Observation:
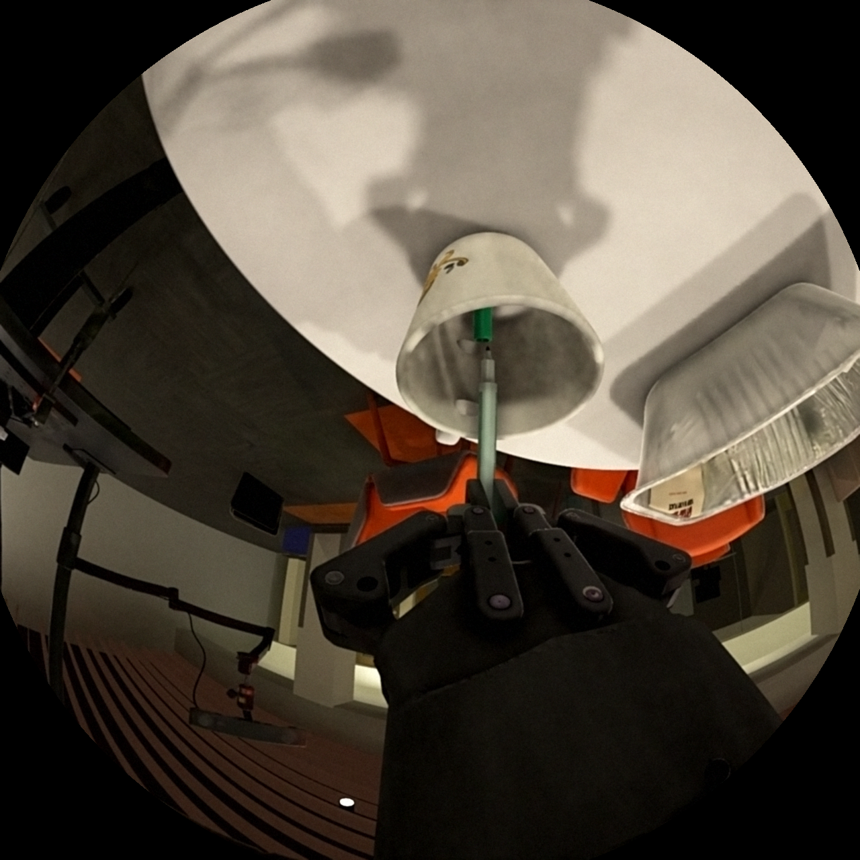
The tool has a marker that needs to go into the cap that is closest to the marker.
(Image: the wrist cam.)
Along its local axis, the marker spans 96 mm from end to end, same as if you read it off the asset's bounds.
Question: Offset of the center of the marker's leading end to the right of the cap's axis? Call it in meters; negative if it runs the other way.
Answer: 0.0029

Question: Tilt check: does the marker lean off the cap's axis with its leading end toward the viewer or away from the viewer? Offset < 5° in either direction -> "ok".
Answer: ok

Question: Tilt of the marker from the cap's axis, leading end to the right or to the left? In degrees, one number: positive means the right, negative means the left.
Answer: 0

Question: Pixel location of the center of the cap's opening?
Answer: (482, 340)

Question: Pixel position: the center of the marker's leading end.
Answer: (487, 346)

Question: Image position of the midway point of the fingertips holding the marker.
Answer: (484, 495)

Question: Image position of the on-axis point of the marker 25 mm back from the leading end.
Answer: (487, 390)

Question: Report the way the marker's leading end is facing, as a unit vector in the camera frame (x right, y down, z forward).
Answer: [0.03, -1.00, 0.02]

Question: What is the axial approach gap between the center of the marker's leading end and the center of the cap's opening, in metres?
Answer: 0.0028

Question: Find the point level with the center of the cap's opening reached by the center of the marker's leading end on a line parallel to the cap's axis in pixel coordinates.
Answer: (487, 341)

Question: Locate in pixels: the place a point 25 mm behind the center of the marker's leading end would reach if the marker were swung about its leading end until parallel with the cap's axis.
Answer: (487, 390)
